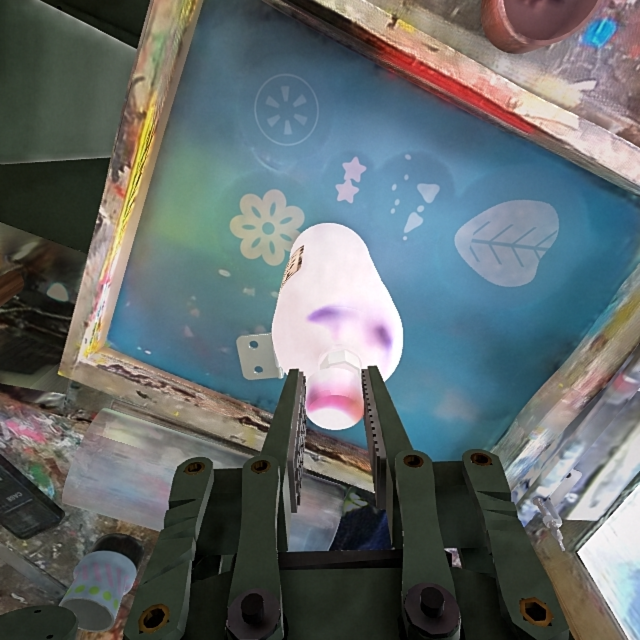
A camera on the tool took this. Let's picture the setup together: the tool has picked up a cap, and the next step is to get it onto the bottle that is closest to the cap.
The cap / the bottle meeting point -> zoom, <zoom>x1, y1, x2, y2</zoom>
<zoom>280, 340, 380, 440</zoom>
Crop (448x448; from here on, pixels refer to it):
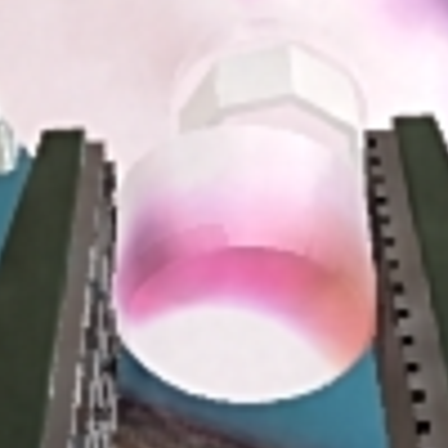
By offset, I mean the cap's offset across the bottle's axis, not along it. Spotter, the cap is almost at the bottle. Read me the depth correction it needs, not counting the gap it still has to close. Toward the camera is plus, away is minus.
-3.2 mm
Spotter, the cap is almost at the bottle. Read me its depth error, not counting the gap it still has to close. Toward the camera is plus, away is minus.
+3.2 mm
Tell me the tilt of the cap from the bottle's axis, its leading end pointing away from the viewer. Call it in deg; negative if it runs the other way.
-14
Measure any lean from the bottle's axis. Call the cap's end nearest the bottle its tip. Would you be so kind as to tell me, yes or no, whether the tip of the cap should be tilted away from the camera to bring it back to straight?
Yes
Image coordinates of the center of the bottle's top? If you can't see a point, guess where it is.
(274, 178)
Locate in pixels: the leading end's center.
(241, 214)
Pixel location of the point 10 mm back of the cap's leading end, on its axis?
(244, 284)
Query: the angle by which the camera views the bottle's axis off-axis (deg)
31 degrees
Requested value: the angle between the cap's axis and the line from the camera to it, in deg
46 degrees
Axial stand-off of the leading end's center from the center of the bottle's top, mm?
12.3 mm
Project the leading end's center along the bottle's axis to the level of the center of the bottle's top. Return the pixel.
(238, 156)
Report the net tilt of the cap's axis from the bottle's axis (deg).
14 degrees
